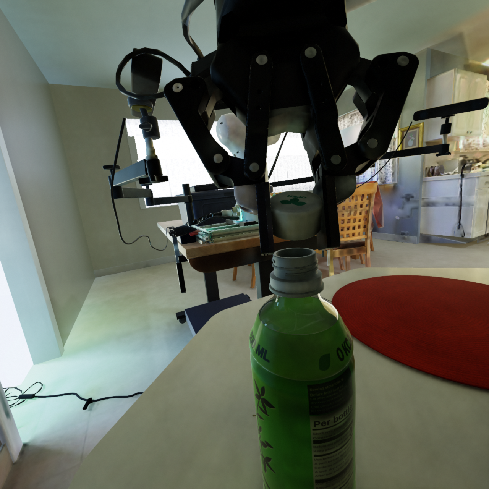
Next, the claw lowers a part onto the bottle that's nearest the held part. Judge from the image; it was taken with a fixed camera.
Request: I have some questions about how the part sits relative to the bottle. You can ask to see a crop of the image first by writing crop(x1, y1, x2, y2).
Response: crop(240, 150, 350, 260)
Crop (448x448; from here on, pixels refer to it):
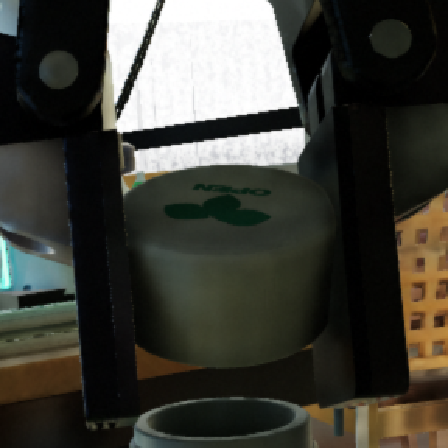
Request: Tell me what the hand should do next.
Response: Swing the part's tail end 3° left and 22° farther from the camera, pivoting on its bottom. Move the part 0.9 mm left. Then slide it straight on.
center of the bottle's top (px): (220, 417)
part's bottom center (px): (221, 314)
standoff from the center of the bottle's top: 15.0 mm
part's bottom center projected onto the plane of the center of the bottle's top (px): (226, 416)
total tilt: 22°
